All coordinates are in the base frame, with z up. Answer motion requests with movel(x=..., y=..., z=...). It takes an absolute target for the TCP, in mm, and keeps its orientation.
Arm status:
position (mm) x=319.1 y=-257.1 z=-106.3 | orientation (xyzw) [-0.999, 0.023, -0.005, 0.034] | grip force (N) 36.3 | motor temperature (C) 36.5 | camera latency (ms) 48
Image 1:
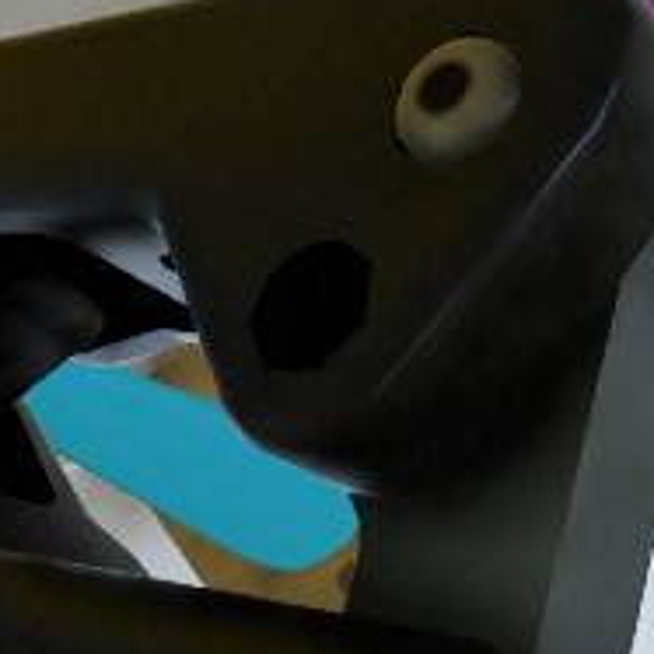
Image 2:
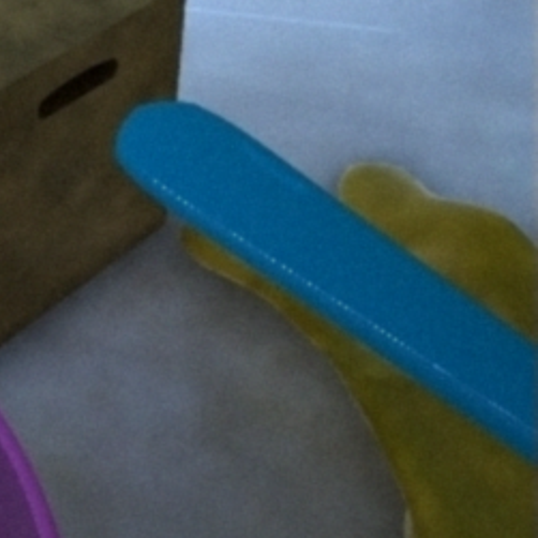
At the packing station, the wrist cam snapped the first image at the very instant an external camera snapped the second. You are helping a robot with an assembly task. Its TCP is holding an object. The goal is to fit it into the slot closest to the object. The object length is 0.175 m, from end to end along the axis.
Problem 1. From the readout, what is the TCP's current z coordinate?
-106.3 mm
